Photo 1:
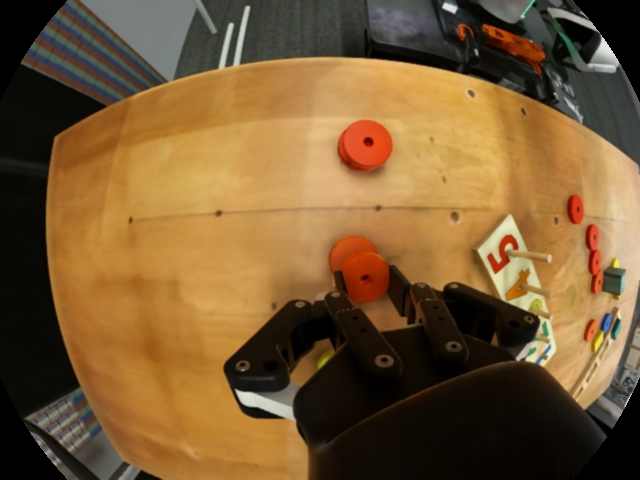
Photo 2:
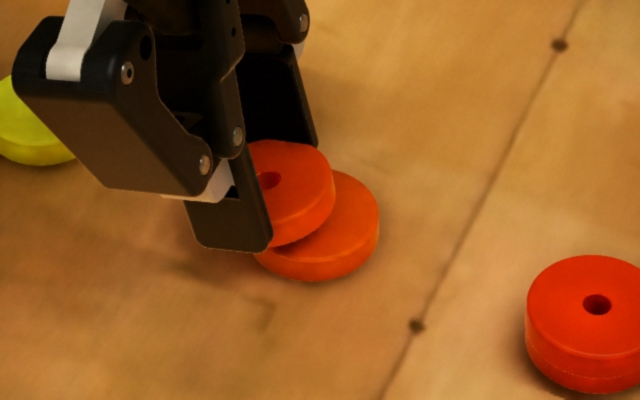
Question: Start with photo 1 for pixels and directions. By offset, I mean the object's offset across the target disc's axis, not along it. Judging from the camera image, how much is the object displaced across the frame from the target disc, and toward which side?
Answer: 6.1 mm toward the right
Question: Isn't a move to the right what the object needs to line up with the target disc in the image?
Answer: No
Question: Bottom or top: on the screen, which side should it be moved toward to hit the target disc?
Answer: top
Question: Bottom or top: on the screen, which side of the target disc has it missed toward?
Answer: bottom
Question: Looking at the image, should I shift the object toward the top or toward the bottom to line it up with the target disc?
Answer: Shift it toward the top of the image.
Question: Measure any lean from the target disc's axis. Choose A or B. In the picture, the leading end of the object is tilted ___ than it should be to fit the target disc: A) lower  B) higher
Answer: B
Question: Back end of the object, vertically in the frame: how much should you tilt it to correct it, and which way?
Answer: 8°, up
